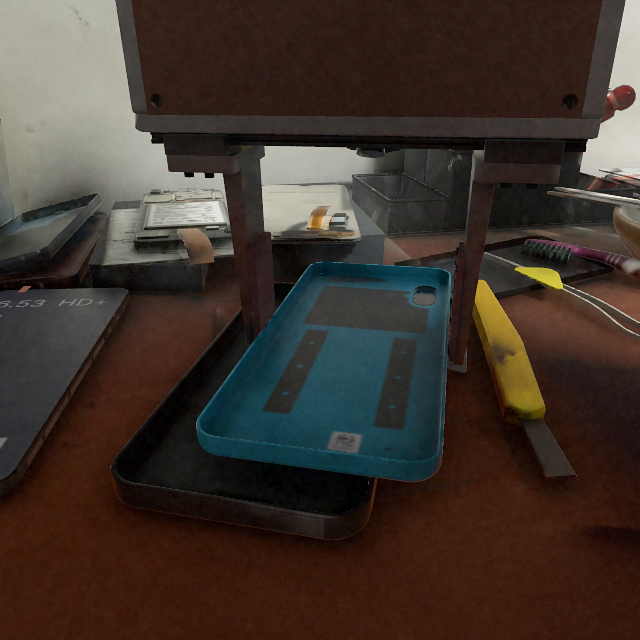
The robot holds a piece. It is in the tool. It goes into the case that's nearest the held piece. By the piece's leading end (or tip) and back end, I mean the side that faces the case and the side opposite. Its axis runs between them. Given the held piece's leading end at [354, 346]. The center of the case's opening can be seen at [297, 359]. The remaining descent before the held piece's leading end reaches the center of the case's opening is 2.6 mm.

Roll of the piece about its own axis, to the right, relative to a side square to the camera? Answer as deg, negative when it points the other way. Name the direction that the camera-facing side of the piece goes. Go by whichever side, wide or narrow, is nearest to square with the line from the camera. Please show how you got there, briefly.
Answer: Across its leading end, its midline runs from [270, 338] to [445, 354]
Square to the camera, that would run from [266, 345] to [444, 347]
So it's rolled about 9° to the left
So: -9
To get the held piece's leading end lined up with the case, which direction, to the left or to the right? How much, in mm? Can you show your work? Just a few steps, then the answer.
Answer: Leading end at [354, 346], case at [297, 359]
Gap along the axis ≈ 2.6 mm
Pushed straight in, it lands at [354, 351]
Its miss has a component of 57.2 px to the right
Scale that way ≈ 2.35 px/mm
Offset = 57.2 / 2.35 = 24.3 mm
So: 24.3 mm left
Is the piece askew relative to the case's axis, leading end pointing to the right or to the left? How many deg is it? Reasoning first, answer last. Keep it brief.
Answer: Leading end at [354, 346]
10 mm back along its center line: [354, 325]
If it were straight, that would be at [355, 325]
The difference has a component of 0.4 px to the left
At about 2.38 px/mm, that's 0.4 / 2.38 = 0.2 mm
Its back end leans asin(0.2 / 10) = 1° that way, so its leading end points to the right
So: 1 deg right
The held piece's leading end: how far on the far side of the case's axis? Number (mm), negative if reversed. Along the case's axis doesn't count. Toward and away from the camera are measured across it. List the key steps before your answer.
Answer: Leading end at [354, 346], case at [297, 359]
Gap along the axis ≈ 2.6 mm
Pushed straight in, it lands at [354, 351]
Its miss has a component of 7.8 px further from the camera
Scale that way ≈ 1.13 px/mm
Offset = 7.8 / 1.13 = 6.9 mm
So: 6.9
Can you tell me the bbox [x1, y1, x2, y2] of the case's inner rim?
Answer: [102, 281, 406, 518]
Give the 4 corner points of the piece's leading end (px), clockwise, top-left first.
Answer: [313, 275], [449, 283], [437, 489], [191, 455]
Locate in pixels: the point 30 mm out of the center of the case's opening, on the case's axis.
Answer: [296, 292]
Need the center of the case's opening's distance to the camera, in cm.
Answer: 23.5 cm
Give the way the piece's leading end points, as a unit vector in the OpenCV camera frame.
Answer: [0.02, 0.91, 0.42]
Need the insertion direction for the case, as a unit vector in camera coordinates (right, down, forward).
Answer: [0.00, 0.91, 0.42]
